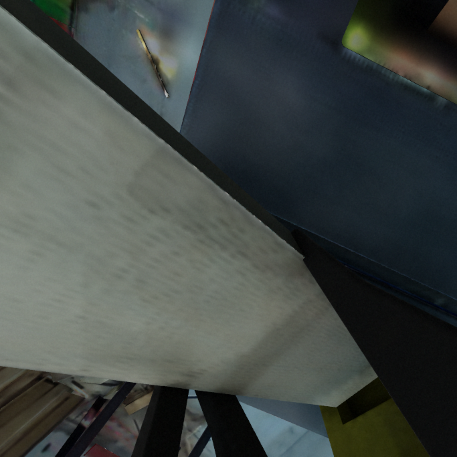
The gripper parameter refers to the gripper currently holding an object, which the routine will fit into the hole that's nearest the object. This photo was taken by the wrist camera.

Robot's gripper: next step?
Turn the object 5° clockwise, as seen from its tail end. Move the object 6.8 mm down in the image and 6.2 mm closer to the camera. Then push it straight in.
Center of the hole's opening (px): [377, 383]
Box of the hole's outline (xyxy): [331, 341, 435, 424]
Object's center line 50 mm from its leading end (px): [325, 347]
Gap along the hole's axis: 5.1 mm
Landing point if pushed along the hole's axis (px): [370, 367]
